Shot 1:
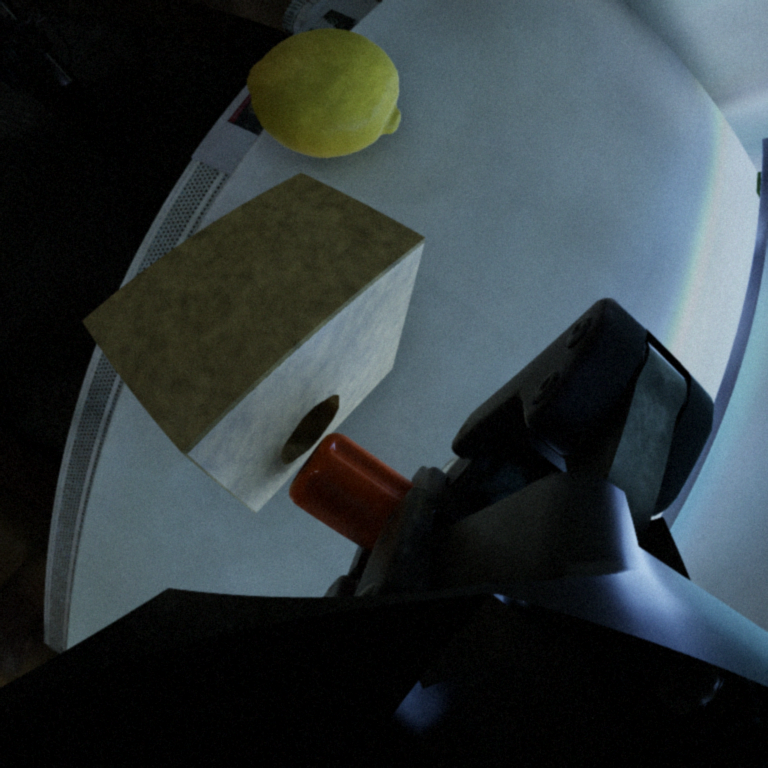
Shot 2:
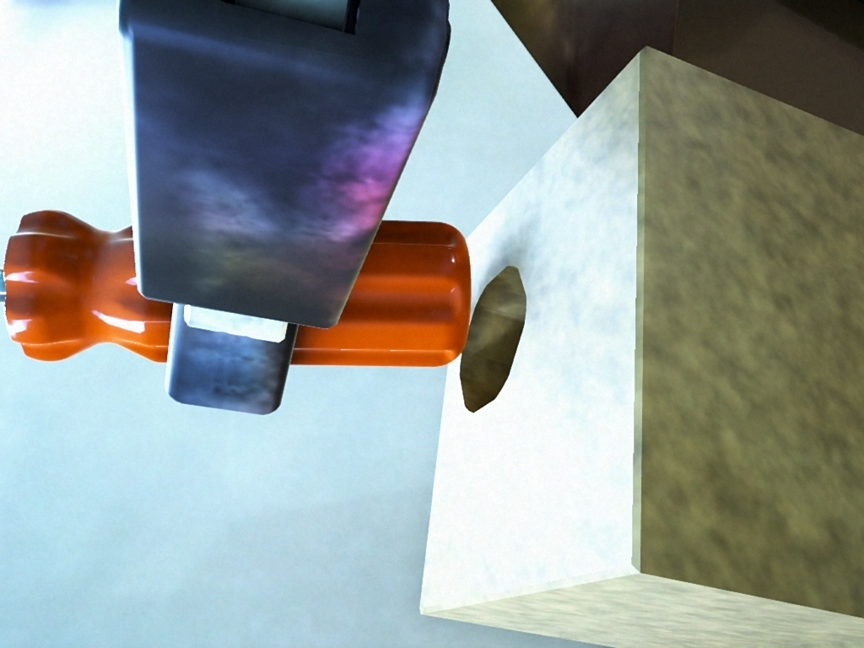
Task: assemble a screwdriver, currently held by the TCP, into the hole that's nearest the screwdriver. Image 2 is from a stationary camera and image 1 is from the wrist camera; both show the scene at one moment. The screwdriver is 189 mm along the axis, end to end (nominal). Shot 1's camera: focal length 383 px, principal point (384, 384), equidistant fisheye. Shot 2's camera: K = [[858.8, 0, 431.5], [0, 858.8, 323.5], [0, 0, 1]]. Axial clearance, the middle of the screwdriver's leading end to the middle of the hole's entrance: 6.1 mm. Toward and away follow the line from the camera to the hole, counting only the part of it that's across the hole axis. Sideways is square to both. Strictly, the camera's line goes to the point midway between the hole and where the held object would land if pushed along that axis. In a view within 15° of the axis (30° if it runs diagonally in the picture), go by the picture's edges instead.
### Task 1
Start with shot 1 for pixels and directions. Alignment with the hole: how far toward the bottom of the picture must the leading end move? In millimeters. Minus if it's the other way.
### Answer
-9.0
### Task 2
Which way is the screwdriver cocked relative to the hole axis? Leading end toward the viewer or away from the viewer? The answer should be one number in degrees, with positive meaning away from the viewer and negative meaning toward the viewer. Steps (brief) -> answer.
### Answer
If it were straight, the screwdriver would be seen about 76° from end-on
It's seen about 93° from end-on
Its back end leans 93 - 76 = 17° away from the viewer, so its leading end points toward the viewer
=> -17
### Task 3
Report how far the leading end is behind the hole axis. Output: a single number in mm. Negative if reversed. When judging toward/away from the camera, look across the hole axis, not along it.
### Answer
-0.1
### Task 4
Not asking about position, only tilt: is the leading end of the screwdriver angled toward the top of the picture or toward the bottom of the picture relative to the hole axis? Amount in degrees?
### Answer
down, 5°
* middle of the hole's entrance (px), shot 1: (311, 430)
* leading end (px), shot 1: (307, 461)
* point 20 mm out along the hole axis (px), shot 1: (356, 467)
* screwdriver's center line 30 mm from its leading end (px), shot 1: (378, 510)
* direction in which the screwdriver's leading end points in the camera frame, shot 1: [-0.80, -0.59, -0.10]
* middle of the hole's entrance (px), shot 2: (490, 338)
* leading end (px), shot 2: (464, 295)
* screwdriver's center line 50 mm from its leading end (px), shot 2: (214, 289)
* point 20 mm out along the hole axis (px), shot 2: (397, 312)
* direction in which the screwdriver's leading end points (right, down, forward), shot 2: [0.99, 0.02, 0.11]
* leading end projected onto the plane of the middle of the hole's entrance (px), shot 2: (490, 303)
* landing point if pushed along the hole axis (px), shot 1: (294, 450)
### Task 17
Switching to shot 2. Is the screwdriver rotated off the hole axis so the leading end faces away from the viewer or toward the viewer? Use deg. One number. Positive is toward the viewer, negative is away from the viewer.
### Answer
10
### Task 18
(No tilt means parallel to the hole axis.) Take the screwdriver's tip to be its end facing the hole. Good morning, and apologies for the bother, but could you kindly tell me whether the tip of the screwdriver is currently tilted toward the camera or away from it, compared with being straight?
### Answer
Toward
